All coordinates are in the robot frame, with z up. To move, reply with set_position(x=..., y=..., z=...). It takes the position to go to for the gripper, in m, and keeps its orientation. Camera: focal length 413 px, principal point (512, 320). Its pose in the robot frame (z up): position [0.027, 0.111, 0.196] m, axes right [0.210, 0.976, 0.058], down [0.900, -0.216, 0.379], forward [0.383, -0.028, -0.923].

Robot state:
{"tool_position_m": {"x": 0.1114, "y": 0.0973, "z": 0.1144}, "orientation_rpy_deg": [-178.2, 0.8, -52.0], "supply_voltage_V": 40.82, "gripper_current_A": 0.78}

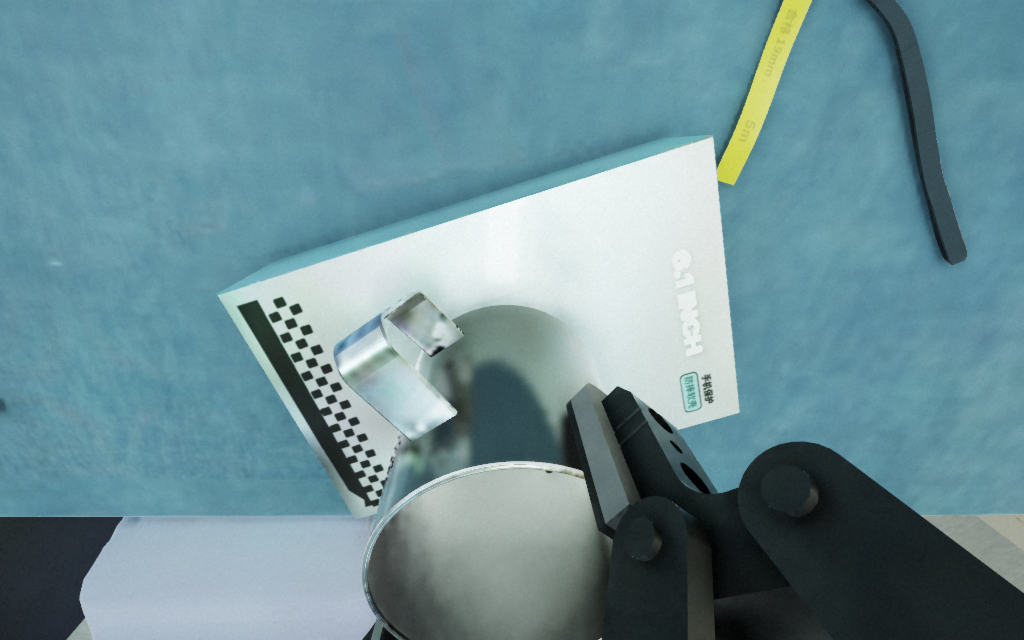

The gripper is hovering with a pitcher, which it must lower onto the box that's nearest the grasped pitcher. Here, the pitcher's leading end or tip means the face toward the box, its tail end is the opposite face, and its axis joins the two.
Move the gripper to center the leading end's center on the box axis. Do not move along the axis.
set_position(x=0.1048, y=0.0990, z=0.1144)
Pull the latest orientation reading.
[-178.2, 0.8, -52.0]
